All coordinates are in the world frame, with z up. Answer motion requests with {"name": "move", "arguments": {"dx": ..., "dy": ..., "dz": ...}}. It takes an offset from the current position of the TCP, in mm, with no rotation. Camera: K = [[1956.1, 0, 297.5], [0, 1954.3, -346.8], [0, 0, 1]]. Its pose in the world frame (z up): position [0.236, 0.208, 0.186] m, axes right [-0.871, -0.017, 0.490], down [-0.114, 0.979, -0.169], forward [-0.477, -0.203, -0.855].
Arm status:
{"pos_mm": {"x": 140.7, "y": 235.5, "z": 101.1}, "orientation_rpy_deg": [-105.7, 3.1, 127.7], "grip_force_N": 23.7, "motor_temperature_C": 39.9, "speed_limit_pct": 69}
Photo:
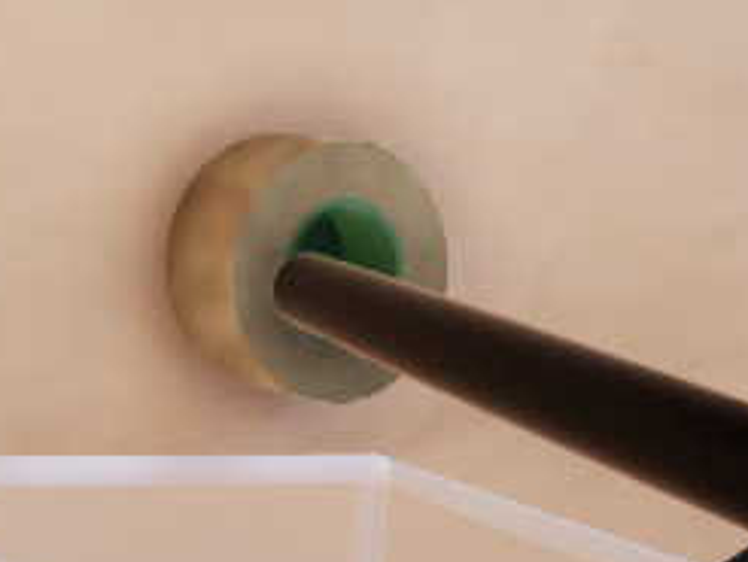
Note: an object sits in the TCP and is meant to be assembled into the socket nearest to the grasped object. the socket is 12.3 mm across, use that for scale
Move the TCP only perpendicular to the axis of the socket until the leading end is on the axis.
{"name": "move", "arguments": {"dx": -6.3, "dy": -0.9, "dz": 0.0}}
